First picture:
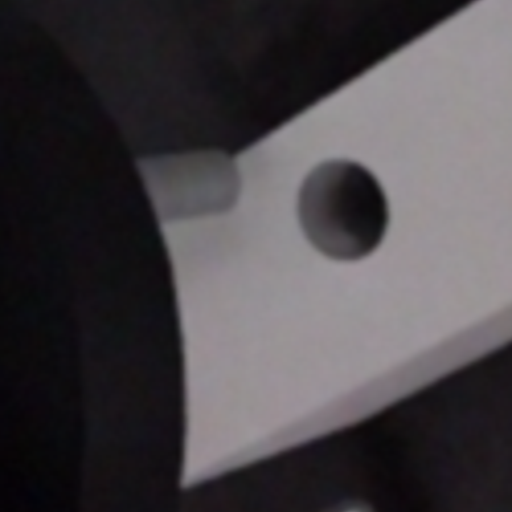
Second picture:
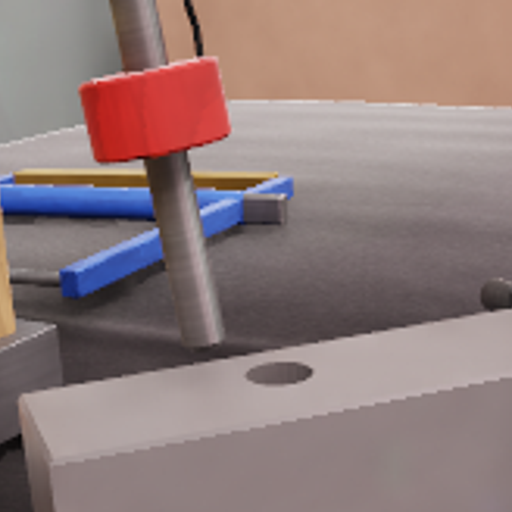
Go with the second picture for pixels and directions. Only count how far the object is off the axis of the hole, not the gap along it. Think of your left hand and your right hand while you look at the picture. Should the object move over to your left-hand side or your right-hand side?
It should move over to the right-hand side.
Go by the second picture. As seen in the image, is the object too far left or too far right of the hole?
Too far left
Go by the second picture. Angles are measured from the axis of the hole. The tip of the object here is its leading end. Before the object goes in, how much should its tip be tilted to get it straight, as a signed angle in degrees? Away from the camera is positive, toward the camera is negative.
+2.9°
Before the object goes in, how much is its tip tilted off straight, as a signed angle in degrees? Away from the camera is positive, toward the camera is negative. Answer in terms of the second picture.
-2.9°
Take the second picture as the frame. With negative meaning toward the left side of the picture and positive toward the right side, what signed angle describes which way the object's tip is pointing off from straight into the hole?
+7.2°
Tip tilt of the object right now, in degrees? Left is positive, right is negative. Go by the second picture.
-7.2°
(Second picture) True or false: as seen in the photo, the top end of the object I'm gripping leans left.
True
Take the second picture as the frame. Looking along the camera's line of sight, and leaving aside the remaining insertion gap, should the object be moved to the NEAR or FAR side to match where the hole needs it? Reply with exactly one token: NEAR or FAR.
NEAR
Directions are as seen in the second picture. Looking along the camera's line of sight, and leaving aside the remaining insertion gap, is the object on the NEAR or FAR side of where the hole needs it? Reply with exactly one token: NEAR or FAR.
FAR
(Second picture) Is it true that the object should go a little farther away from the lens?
No
